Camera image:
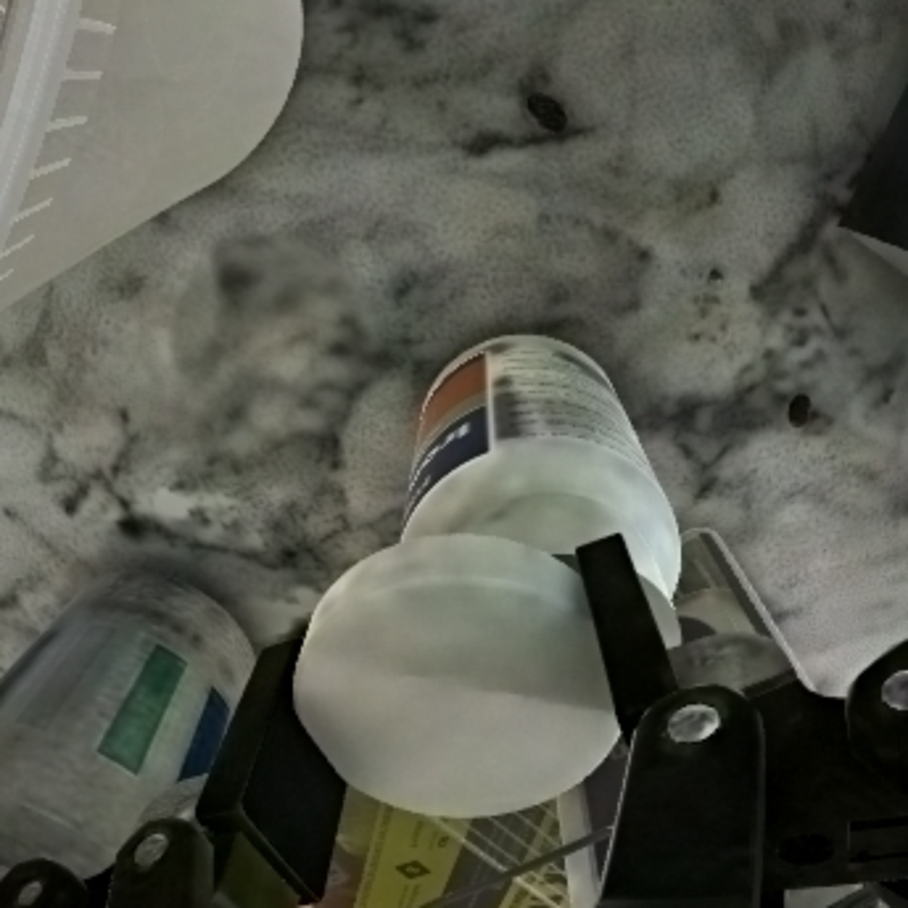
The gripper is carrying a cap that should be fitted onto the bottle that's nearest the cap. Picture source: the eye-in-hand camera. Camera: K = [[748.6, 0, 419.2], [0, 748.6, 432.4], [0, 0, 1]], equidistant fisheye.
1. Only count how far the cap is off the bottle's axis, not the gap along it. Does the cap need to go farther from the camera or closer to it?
Farther from the camera, by 3 mm.
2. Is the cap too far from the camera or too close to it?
Too close to the camera, by 3 mm.
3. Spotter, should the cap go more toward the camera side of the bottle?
No
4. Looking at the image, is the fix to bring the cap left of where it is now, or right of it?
The fix is to bring it right.
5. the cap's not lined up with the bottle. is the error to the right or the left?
to the left
